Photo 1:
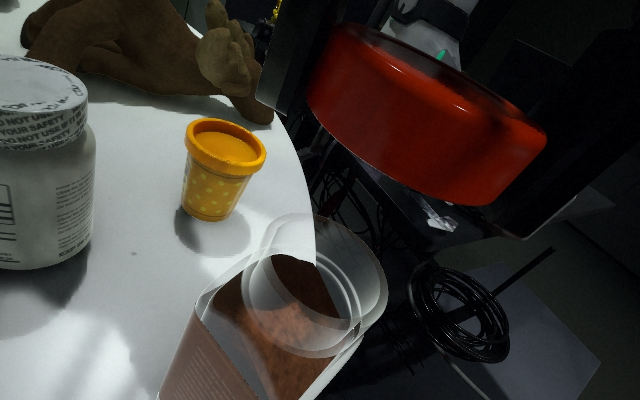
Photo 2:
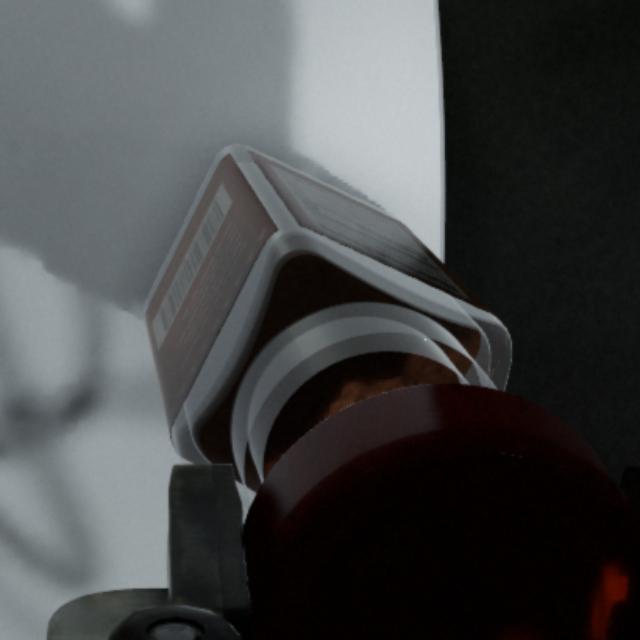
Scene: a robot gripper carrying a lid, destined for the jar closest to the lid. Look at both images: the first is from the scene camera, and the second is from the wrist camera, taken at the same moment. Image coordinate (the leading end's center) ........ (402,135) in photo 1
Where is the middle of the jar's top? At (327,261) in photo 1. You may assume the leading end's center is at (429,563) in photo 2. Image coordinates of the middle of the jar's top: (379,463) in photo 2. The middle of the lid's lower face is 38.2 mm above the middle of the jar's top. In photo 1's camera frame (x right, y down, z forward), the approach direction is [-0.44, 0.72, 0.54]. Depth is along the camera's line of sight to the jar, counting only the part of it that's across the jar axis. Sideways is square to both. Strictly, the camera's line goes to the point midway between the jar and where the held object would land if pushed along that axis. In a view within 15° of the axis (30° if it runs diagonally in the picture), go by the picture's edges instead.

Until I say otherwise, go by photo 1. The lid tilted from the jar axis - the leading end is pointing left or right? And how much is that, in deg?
right, 2°
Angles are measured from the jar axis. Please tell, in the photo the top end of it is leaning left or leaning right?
left
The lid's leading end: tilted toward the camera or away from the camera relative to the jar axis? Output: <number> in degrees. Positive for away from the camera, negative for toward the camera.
2
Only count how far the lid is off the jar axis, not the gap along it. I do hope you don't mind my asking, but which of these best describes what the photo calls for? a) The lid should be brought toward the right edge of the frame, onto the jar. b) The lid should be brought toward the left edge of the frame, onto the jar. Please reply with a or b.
a
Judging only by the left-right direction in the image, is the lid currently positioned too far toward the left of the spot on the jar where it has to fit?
Yes
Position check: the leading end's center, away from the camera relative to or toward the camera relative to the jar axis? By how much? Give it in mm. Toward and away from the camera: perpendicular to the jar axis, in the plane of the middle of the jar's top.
away, 3.0 mm
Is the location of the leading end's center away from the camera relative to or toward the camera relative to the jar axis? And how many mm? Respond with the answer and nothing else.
away, 3.0 mm
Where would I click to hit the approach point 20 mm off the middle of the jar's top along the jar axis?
(366,209)
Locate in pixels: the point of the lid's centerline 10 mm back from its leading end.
(429,91)
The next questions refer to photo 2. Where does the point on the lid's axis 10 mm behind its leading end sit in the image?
(447,606)
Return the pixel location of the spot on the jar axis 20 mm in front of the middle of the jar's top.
(412,524)
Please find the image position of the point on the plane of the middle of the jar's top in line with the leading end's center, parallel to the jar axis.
(362,440)
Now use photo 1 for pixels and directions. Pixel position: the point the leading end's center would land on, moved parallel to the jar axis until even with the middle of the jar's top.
(322,249)
